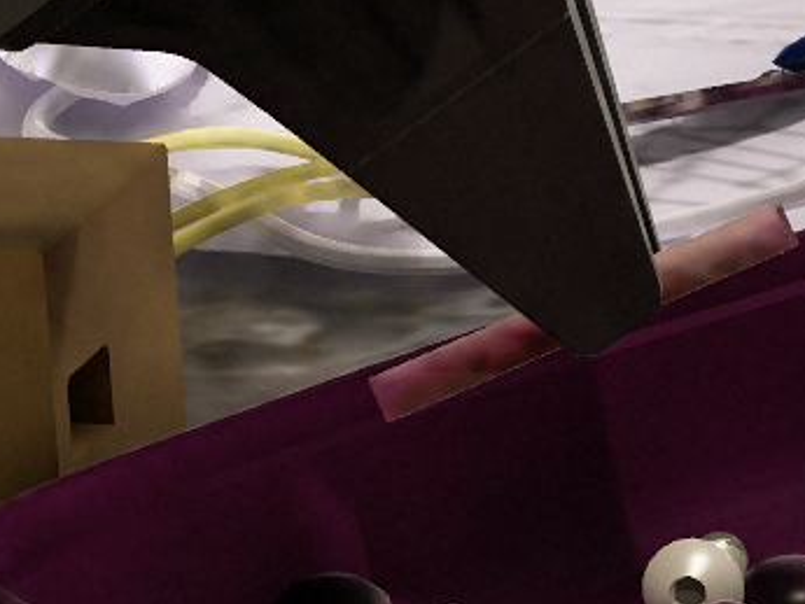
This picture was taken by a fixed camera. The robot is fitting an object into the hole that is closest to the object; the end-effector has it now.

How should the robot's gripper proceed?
Swing the object's back end 26.3 degrees toward the bottom of the picture and 7.8 degrees toward the viewer, pivoting on its leading end. Twist it 14.4 degrees anticlockwise, as seen from its back end. Move the object 2.1 mm toward the bottom of the picture. Then guide it straight in.

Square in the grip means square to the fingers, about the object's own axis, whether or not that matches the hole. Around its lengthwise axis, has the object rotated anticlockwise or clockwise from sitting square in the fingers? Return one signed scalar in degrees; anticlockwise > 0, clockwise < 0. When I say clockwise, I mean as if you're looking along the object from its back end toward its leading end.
-14.2

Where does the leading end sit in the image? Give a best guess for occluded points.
(383, 399)

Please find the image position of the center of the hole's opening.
(90, 402)

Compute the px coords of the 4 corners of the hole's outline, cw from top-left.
(66, 379), (108, 341), (114, 425), (72, 464)

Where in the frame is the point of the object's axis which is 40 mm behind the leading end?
(732, 247)

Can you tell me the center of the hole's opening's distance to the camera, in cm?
68.9 cm

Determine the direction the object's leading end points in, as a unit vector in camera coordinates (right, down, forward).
[-0.89, 0.40, 0.22]

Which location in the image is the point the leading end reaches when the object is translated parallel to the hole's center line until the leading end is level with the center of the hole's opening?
(91, 383)

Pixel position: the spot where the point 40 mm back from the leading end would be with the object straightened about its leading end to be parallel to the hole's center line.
(753, 419)

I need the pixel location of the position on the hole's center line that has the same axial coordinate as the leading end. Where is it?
(382, 418)
